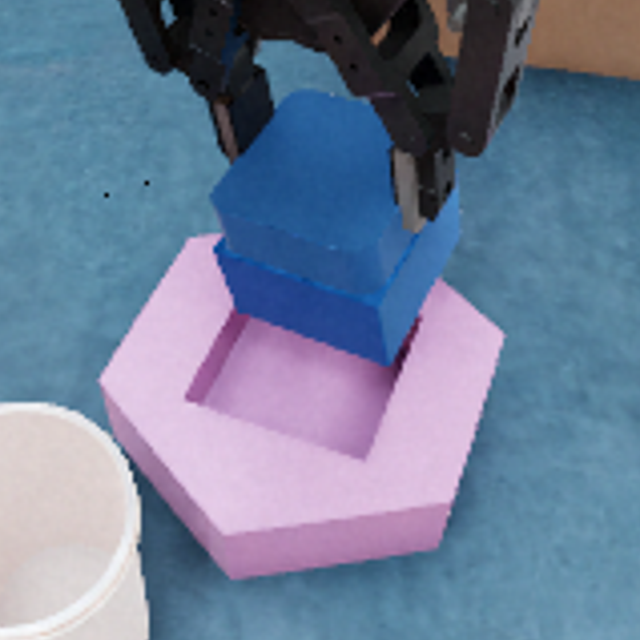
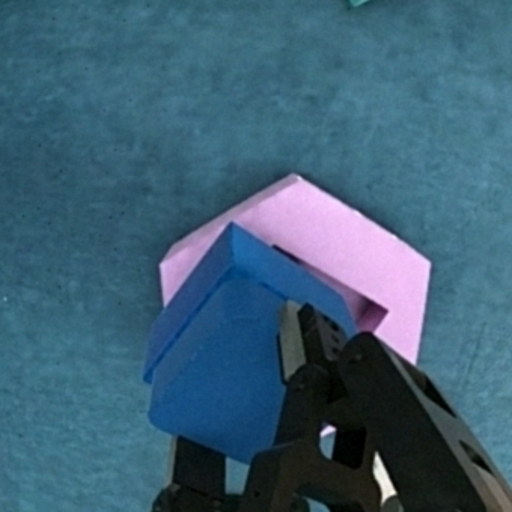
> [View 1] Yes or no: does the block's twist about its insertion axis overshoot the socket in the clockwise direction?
Yes

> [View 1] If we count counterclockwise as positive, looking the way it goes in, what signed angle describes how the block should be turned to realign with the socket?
8°

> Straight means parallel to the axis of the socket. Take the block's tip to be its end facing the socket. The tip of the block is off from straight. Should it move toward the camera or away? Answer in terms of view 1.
toward

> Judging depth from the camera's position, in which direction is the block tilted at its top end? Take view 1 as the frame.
Toward the camera's position

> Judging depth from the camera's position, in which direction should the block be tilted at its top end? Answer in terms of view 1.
Away from the camera's position

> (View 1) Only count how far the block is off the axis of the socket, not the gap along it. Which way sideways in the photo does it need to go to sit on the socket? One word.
left

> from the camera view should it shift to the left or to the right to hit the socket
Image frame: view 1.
to the left

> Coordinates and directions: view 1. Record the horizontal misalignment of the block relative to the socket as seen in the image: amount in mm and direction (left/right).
14 mm right

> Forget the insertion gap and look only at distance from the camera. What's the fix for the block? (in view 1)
Move it toward the camera.

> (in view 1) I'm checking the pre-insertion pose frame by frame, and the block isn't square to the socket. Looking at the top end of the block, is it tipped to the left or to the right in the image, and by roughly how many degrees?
To the left, about 11°

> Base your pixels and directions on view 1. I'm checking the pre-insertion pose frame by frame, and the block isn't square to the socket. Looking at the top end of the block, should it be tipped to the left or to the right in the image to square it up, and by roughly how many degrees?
To the right, about 11°
